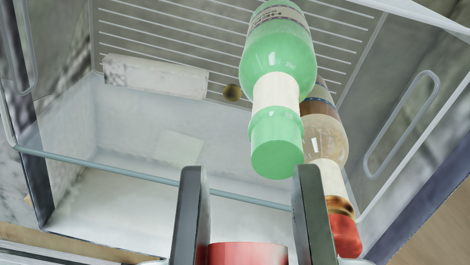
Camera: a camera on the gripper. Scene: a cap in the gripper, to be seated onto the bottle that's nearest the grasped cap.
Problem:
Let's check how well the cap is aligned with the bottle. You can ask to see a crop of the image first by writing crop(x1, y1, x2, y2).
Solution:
crop(130, 55, 340, 265)
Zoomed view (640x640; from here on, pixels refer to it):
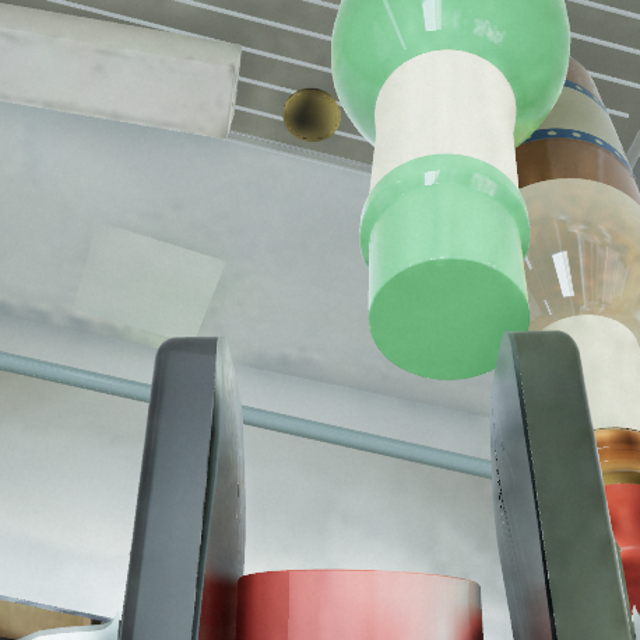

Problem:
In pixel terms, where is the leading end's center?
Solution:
(358, 582)

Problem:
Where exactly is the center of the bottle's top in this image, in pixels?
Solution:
(448, 322)

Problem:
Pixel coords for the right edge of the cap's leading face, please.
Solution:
(480, 585)

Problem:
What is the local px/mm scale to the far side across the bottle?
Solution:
5.8

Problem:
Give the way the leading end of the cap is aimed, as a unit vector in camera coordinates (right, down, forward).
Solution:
[0.03, -0.90, 0.43]

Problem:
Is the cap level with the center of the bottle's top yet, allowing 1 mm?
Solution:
No

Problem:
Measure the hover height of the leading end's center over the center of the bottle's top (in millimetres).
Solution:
38

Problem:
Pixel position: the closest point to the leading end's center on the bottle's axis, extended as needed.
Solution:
(465, 572)

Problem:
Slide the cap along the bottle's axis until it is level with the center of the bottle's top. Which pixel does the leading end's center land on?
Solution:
(368, 334)

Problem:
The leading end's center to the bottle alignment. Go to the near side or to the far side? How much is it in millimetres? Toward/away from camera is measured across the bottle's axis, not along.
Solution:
2 mm to the near side

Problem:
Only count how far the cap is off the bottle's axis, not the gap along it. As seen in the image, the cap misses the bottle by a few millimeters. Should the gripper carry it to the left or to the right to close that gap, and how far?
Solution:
To the right, 11 mm

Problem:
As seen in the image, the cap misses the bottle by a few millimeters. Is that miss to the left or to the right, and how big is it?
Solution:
To the left, 11 mm

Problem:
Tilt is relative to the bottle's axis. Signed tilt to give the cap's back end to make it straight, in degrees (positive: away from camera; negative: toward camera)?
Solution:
-29°

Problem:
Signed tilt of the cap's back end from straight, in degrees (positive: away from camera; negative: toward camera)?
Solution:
+29°

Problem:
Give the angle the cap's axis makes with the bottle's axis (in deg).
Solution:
29
